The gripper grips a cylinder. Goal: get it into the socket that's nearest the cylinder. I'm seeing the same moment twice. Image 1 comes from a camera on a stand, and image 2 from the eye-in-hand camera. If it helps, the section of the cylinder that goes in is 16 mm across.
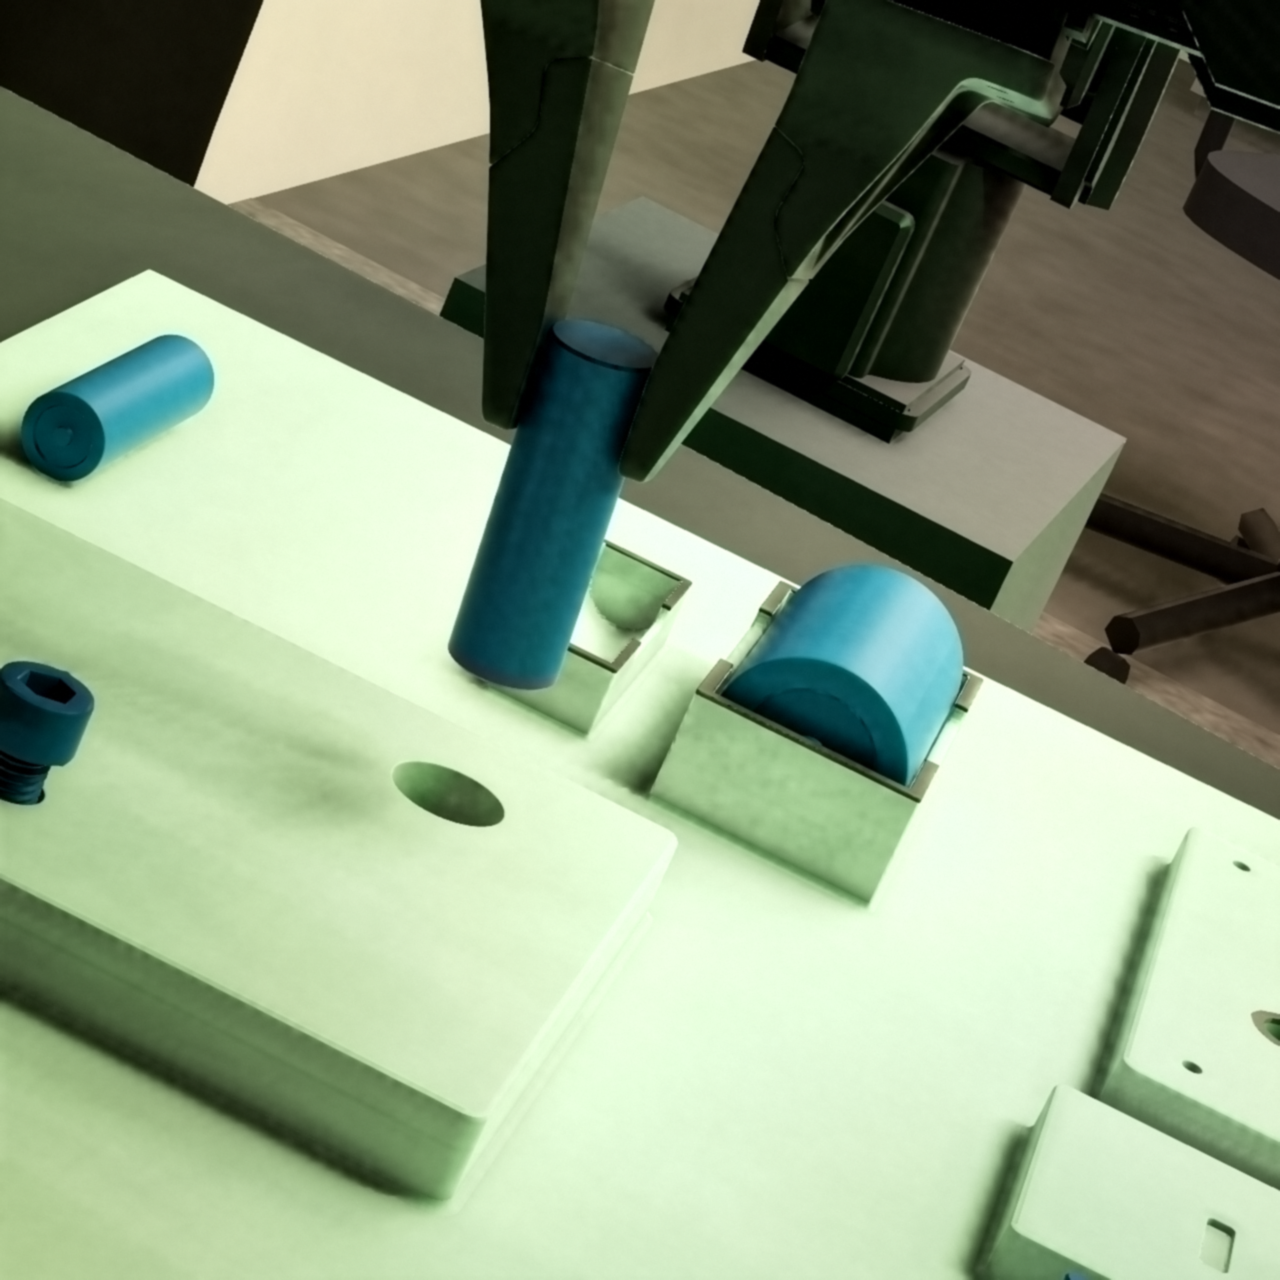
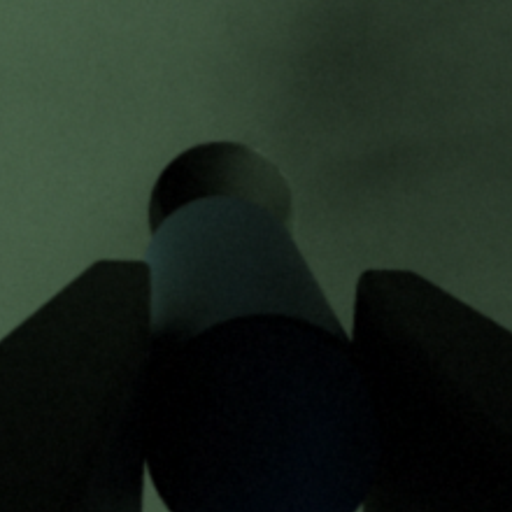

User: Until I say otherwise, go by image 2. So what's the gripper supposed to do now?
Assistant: Swing the cylinder's back end 5° to the left and 3° toward the bottom of the picture, pivoting on its leading end. Move the cylinder 1.6 mm toward the top of the picture. Then slide it straight in.

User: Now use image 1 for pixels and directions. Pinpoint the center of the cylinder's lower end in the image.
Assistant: [501, 664]

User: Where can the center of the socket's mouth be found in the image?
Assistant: [448, 793]

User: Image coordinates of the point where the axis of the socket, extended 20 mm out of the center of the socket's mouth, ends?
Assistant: [500, 671]

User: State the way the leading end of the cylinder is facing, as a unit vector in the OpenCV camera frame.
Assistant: [-0.30, 0.87, 0.39]

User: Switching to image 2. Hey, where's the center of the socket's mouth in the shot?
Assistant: [222, 214]

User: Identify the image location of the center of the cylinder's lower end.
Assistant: [221, 273]

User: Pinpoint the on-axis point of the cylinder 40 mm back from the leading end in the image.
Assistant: [253, 391]

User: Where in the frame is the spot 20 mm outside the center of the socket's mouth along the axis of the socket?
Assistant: [217, 256]

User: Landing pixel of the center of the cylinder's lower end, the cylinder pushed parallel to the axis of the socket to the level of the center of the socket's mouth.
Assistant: [225, 228]

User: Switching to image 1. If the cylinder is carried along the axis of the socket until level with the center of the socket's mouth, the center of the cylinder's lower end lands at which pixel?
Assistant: [448, 787]

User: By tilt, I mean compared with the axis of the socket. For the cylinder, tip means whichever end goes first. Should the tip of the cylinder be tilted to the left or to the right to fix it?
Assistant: The tip should be tilted to the left.
